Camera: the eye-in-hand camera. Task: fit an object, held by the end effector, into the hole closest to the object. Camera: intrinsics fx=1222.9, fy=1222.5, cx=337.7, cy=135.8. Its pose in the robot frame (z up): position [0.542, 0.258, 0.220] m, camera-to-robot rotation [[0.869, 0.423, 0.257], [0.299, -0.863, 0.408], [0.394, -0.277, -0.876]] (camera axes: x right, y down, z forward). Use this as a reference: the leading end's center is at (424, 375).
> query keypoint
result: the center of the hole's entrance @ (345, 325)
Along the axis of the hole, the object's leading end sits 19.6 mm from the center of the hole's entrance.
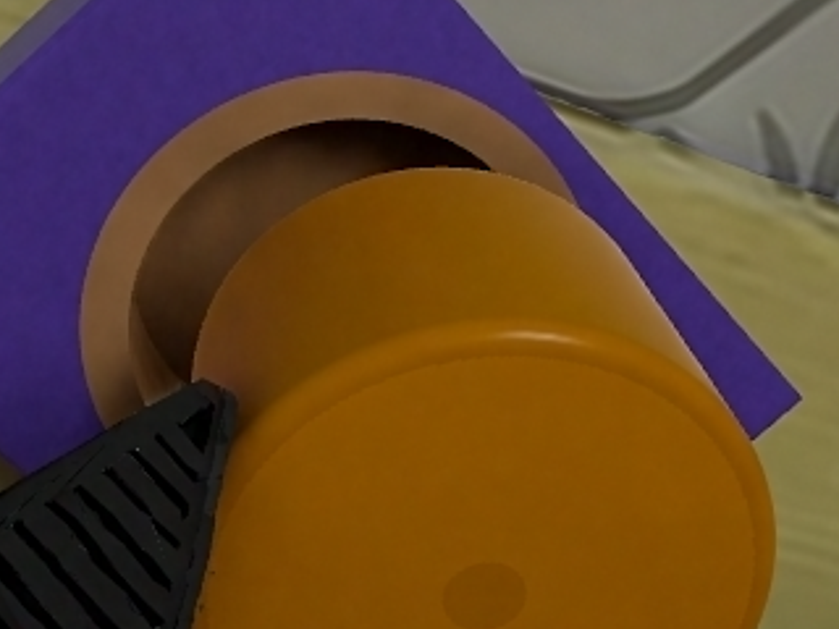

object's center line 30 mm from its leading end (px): (471, 547)
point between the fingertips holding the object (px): (461, 490)
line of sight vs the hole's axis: 27 degrees
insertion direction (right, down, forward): [-0.14, -0.28, 0.95]
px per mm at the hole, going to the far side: 6.8
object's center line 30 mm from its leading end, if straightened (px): (492, 526)
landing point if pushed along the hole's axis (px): (393, 306)
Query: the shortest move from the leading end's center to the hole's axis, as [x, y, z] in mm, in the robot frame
[-4.5, -4.1, -3.0]
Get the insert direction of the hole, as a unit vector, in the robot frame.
[0.00, 0.59, -0.81]
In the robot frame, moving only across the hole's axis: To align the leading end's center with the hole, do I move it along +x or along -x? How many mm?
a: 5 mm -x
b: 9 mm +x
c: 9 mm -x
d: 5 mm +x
a
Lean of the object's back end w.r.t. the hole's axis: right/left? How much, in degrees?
left, 5 degrees
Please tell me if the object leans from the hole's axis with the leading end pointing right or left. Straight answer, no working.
right
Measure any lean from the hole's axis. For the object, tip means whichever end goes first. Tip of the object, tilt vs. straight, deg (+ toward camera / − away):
3°
